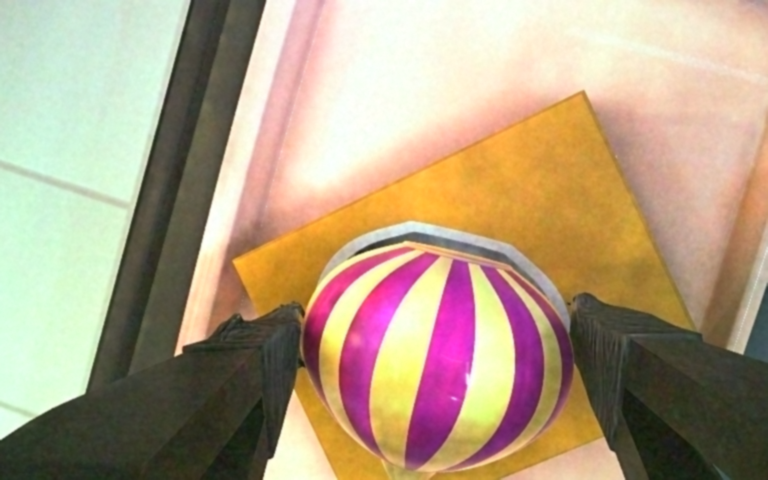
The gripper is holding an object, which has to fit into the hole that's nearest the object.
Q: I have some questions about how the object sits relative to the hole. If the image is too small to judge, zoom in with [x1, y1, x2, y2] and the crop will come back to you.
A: [250, 30, 700, 480]
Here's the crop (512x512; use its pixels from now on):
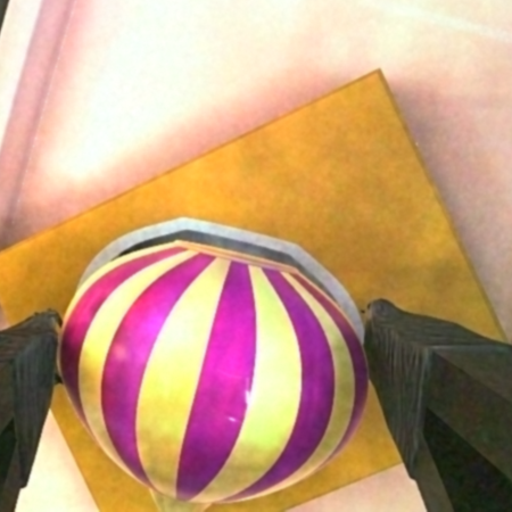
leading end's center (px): (209, 365)
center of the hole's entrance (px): (214, 340)
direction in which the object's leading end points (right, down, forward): [0.01, -0.05, 1.00]
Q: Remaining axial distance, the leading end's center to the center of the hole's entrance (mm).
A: Can't tell exactly when looking along the axis: roughly 20 to 39 mm. A look from the side would help.
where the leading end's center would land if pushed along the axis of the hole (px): (215, 338)
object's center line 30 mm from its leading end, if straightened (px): (198, 411)
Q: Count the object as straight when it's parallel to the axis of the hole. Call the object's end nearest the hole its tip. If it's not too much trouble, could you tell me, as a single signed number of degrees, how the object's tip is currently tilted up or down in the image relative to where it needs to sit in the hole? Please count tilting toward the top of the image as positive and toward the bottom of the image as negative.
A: -2°
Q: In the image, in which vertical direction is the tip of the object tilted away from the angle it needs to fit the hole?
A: Down
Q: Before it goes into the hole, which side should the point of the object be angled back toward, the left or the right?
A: It should be angled back toward the right.
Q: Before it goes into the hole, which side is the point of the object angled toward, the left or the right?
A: It's angled toward the left.
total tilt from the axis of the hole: 7°
